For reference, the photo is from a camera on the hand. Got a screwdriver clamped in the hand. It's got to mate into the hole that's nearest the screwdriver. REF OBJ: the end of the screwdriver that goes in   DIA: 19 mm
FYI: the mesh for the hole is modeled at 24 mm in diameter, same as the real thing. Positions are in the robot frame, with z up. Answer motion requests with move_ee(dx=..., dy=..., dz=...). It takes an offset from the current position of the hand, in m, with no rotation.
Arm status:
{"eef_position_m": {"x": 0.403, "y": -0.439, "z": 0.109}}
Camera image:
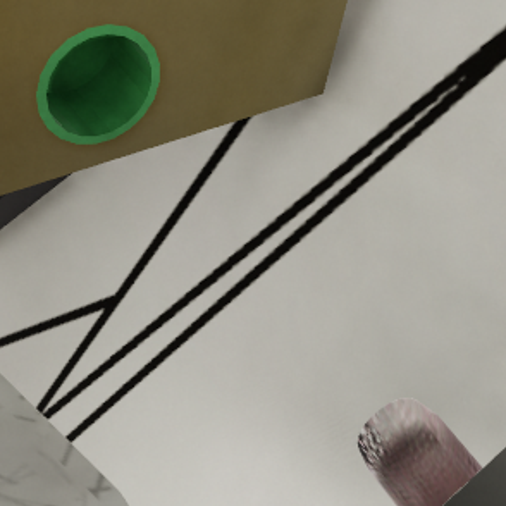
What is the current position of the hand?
{"x": 0.403, "y": -0.439, "z": 0.109}
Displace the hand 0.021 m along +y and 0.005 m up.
move_ee(dx=0.000, dy=0.021, dz=0.005)
